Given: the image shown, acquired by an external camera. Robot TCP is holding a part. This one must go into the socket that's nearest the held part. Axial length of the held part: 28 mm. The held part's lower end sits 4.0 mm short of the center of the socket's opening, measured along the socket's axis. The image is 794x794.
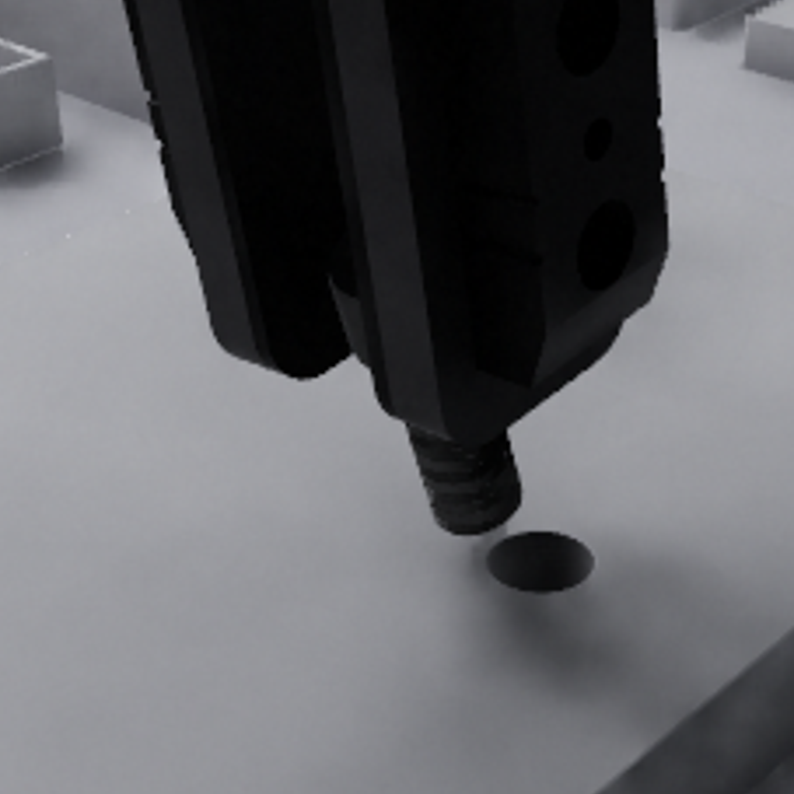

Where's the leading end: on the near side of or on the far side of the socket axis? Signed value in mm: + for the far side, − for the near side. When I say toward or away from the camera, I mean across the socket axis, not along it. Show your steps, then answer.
Leading end at (478, 504), socket at (540, 560)
Gap along the axis ≈ 4.0 mm
Pushed straight in, it lands at (478, 543)
Its miss has a component of 17.0 px to the far side
Scale that way ≈ 6.65 px/mm
Offset = 17.0 / 6.65 = 2.6 mm
Answer: 2.6
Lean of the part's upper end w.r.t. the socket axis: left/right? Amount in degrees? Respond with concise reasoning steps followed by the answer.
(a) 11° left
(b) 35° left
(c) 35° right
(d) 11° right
Leading end at (478, 504)
10 mm back along its center line: (454, 419)
If it were straight, that would be at (477, 402)
The difference has a component of 22.8 px left
At about 12.19 px/mm, that's 22.8 / 12.19 = 1.9 mm
Its upper end leans asin(1.9 / 10) = 11° that way, so its leading end points right
Answer: a
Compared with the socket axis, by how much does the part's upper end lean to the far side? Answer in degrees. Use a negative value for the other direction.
-12
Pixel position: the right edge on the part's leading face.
(524, 498)
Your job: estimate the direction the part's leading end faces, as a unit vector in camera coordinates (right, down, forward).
[0.20, 0.73, 0.66]
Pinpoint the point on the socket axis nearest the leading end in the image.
(541, 521)
